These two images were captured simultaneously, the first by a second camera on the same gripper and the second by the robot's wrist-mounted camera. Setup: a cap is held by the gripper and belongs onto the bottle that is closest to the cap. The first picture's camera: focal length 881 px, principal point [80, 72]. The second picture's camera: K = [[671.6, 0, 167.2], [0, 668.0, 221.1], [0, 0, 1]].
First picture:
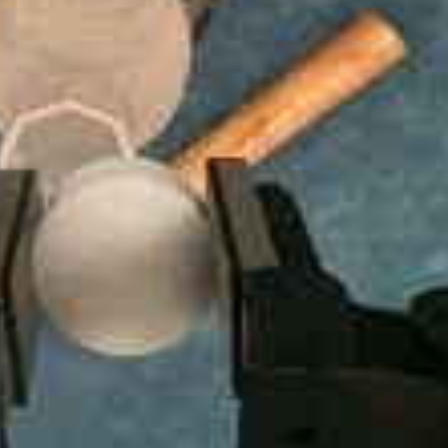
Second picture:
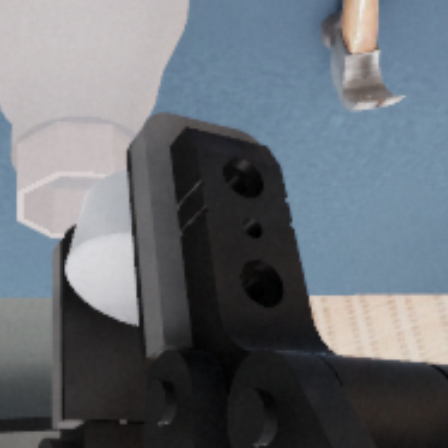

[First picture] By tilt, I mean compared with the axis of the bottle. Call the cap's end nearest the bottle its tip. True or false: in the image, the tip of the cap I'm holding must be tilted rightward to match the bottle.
False
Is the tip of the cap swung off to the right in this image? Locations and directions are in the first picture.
Yes.
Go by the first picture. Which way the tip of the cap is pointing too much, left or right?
It points too much to the right.
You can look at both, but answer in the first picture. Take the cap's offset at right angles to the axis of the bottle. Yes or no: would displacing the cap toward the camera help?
Yes
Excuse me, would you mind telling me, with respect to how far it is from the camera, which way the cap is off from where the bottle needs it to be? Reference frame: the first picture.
Too far from the camera
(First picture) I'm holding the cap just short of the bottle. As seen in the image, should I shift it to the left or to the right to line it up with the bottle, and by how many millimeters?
To the left, 10.8 mm
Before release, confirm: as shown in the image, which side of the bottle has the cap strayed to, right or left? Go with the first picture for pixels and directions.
Right
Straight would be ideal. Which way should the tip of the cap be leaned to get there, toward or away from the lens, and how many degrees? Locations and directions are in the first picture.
Toward the lens, 14.8°
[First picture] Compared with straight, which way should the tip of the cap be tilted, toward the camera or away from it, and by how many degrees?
Toward the camera, 14.8°
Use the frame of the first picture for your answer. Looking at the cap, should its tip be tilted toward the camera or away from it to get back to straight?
toward
